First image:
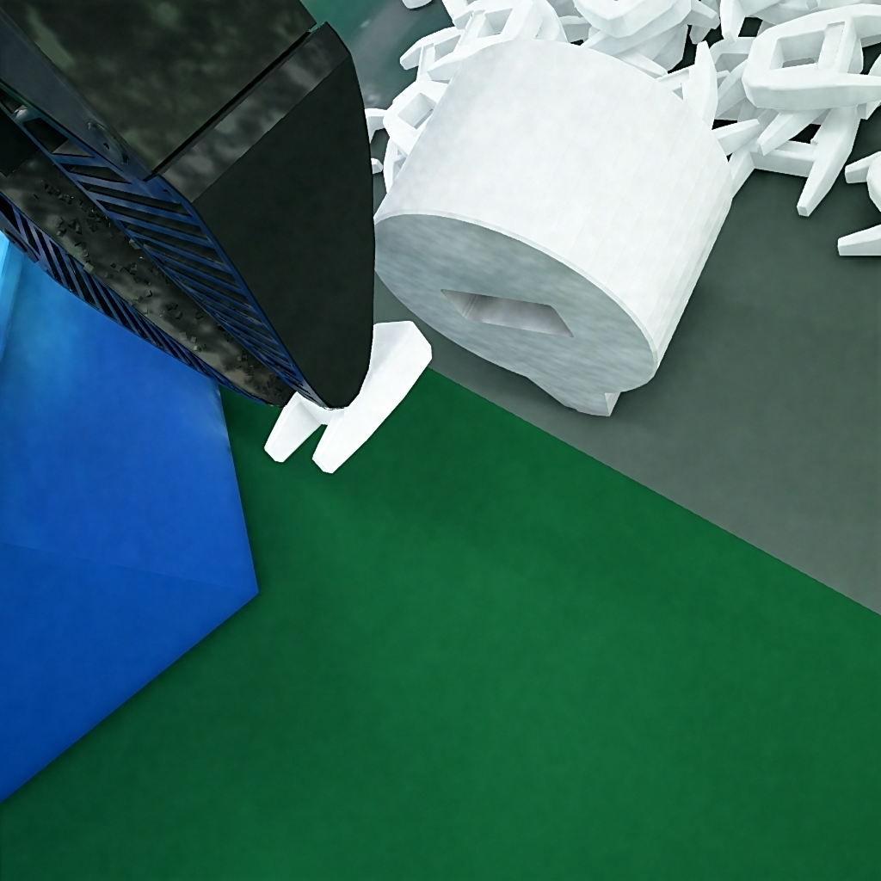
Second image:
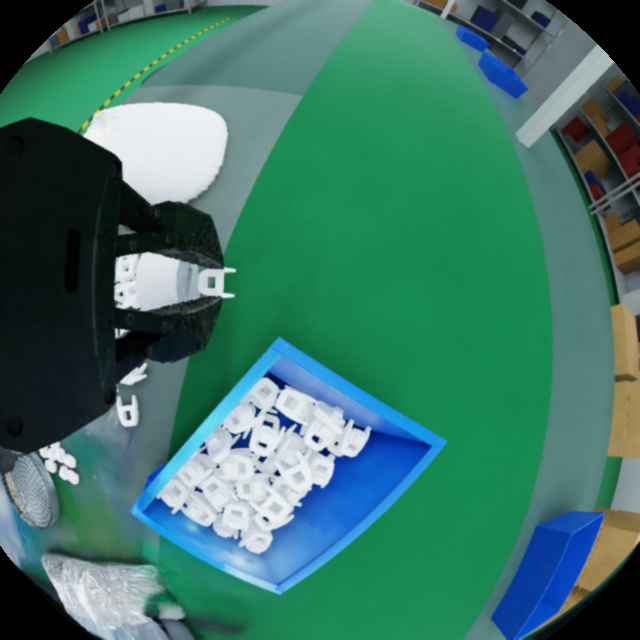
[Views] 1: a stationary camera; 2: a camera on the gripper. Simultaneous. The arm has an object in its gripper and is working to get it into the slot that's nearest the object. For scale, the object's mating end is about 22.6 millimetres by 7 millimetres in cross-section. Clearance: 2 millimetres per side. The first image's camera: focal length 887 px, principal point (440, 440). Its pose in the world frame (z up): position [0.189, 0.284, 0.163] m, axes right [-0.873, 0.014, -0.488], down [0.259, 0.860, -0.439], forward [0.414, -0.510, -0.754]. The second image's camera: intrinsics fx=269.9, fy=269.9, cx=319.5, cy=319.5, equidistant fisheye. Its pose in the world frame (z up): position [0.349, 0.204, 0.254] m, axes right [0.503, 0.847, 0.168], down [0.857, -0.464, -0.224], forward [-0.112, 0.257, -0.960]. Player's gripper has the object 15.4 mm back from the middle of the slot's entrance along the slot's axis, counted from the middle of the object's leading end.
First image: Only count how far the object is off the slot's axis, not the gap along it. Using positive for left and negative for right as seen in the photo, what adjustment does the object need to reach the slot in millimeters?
-14.4 mm

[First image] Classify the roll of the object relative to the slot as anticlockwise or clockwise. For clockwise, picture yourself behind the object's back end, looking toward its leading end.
Anticlockwise

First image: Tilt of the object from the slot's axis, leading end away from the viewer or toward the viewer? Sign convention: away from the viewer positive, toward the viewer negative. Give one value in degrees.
8

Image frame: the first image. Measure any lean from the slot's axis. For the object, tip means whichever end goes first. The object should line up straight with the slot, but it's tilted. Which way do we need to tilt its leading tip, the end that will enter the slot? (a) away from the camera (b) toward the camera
b

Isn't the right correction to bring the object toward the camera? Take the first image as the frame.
No

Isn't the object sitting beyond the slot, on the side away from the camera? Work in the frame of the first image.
No

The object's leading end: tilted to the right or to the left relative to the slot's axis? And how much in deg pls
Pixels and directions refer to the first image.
14 deg right

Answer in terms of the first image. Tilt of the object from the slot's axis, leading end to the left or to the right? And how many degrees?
14 deg right
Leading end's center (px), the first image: (405, 335)
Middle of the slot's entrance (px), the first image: (505, 312)
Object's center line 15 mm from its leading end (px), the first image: (349, 392)
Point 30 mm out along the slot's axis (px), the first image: (435, 451)
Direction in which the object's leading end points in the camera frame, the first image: [0.62, -0.70, 0.36]
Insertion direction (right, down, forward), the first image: [0.44, -0.87, 0.22]
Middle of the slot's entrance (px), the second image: (188, 281)
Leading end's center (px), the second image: (200, 282)
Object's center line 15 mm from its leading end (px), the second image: (216, 282)
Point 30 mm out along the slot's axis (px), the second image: (221, 282)
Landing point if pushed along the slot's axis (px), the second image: (182, 281)
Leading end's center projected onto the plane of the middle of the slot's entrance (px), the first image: (443, 263)

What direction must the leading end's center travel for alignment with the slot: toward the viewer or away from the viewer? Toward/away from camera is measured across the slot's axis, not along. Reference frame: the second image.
Away
